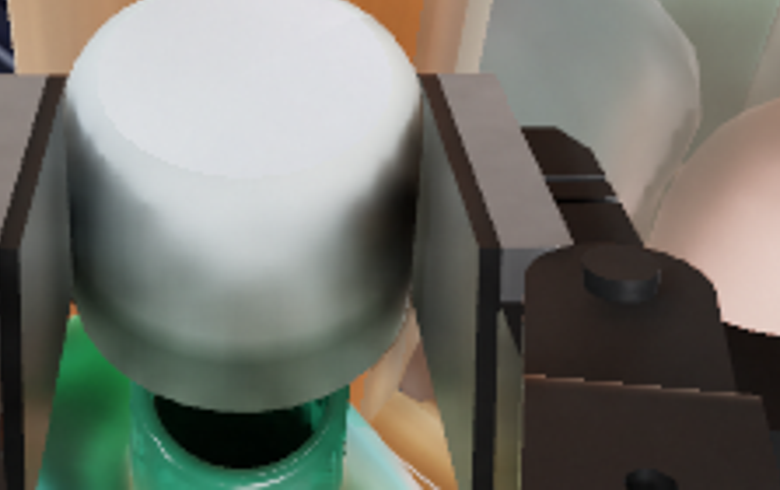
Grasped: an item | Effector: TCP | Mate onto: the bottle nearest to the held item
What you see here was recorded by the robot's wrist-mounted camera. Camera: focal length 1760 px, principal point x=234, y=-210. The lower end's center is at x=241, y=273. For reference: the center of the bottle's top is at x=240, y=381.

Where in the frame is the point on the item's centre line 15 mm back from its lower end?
x=243, y=151

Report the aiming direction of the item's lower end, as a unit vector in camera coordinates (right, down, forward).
[-0.01, 0.85, 0.52]

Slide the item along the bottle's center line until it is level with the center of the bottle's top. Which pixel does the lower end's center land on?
x=237, y=380

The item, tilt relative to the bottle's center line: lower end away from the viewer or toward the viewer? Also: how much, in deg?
14.1° toward

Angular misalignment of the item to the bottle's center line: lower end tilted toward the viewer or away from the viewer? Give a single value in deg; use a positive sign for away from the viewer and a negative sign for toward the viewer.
-14.1

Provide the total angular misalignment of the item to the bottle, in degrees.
14.1
